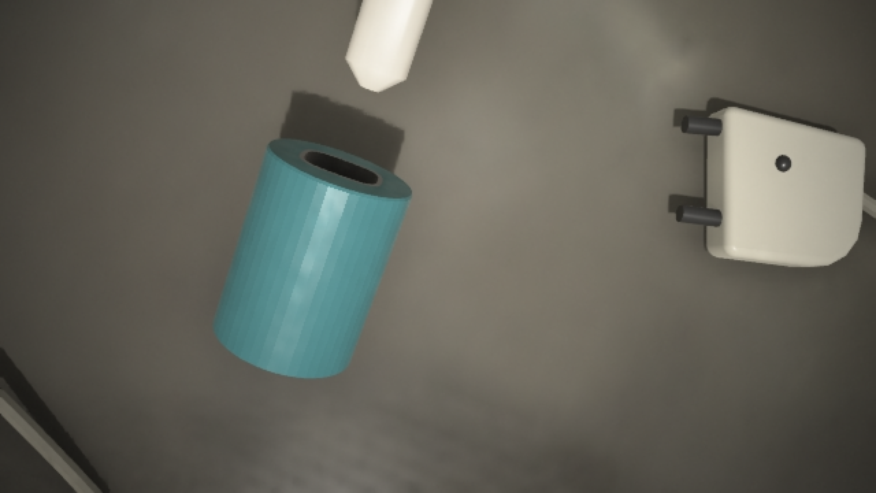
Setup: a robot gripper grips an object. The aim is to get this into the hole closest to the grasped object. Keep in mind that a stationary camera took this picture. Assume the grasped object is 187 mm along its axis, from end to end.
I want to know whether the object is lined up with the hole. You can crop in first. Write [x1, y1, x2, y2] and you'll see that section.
[220, 0, 550, 330]
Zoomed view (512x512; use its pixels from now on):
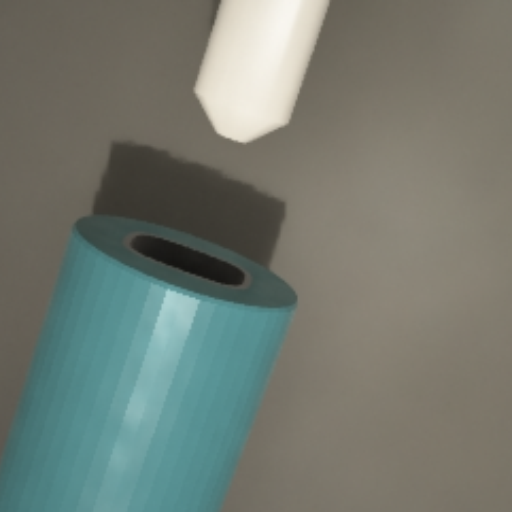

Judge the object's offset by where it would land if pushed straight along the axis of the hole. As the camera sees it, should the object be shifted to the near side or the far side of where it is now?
the far side

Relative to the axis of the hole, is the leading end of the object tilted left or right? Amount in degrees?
right, 1 deg

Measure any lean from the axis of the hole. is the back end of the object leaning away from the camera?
no

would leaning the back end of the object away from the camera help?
yes
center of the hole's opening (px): [188, 259]
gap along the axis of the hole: 18 mm
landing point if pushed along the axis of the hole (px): [186, 268]
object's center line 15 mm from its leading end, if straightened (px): [273, 16]
